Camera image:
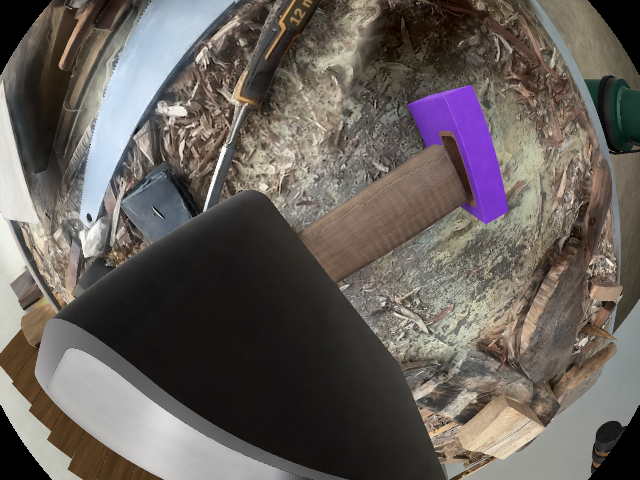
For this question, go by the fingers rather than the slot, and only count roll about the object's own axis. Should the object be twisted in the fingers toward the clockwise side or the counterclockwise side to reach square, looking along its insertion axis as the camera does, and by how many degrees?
the counterclockwise side, 3 degrees
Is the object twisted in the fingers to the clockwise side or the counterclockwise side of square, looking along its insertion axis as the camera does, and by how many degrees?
the clockwise side, 3 degrees
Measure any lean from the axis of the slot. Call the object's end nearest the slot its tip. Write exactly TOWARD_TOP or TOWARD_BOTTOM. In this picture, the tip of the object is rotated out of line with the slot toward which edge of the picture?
TOWARD_TOP
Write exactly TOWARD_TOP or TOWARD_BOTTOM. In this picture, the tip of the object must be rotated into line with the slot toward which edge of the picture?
TOWARD_BOTTOM
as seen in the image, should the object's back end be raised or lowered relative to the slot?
it should be raised.
